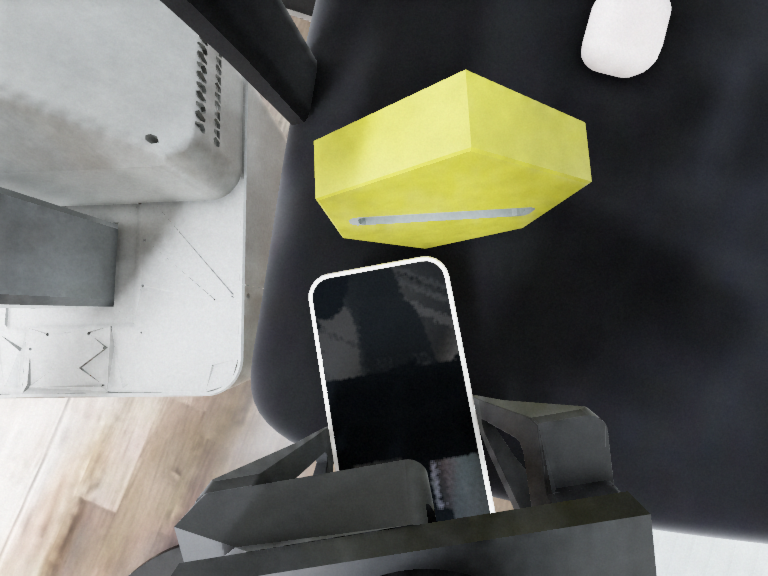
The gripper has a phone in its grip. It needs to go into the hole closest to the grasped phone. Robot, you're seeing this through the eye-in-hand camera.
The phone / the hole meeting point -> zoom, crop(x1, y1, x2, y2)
crop(160, 60, 610, 510)
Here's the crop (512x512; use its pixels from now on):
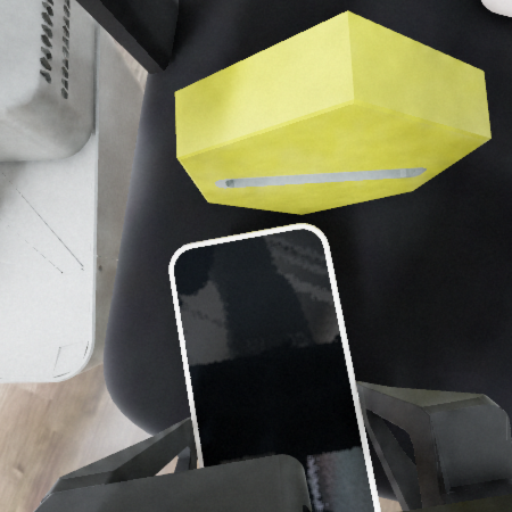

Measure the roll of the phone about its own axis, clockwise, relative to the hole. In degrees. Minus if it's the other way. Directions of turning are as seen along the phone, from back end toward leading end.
-1

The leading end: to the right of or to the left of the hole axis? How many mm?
35.5 mm left

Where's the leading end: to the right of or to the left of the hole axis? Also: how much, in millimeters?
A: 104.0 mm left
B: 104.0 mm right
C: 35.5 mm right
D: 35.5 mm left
D

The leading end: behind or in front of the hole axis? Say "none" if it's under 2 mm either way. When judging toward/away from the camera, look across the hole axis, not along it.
behind

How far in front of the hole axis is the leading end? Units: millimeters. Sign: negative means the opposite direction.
-23.0
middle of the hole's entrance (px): (318, 178)
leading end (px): (244, 234)
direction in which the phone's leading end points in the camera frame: [-0.17, -0.98, 0.08]
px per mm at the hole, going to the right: 2.4
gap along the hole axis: 18.3 mm
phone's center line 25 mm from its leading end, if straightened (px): (246, 284)
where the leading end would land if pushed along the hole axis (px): (242, 198)
